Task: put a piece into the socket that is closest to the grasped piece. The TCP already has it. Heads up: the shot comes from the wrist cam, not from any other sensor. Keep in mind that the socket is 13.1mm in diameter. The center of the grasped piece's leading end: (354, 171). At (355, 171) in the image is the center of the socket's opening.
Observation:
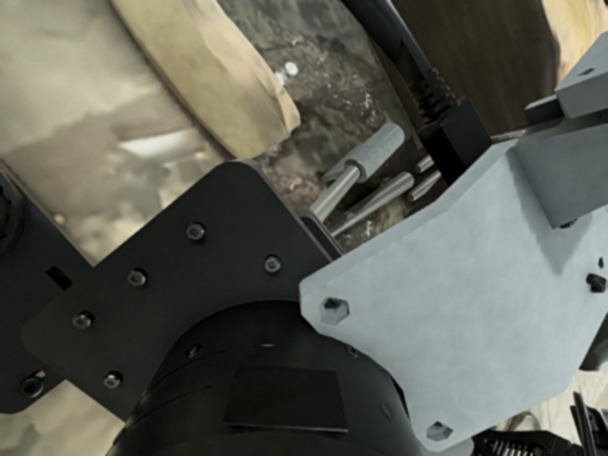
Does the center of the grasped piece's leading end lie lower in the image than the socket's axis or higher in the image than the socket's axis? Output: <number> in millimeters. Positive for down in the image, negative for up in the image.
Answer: 0

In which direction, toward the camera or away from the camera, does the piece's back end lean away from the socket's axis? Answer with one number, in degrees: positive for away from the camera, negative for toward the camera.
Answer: -7

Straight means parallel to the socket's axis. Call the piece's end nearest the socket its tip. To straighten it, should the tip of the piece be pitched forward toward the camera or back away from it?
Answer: The tip should be pitched forward toward the camera.

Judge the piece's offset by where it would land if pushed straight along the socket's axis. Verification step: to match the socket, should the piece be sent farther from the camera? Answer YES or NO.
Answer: YES

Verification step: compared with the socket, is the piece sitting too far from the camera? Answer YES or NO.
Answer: NO

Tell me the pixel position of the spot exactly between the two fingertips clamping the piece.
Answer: (283, 251)

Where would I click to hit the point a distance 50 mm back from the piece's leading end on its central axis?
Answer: (318, 211)

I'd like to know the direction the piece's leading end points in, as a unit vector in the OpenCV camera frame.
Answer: [0.58, -0.65, 0.49]

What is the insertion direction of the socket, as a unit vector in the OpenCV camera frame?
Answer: [0.65, -0.65, 0.39]

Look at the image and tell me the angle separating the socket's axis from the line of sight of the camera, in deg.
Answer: 51°

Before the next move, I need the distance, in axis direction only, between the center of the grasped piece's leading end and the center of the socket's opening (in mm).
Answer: 5 mm

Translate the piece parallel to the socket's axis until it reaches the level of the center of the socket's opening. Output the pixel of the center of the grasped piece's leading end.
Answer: (358, 167)

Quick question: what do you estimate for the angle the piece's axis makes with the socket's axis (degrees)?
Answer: 7°
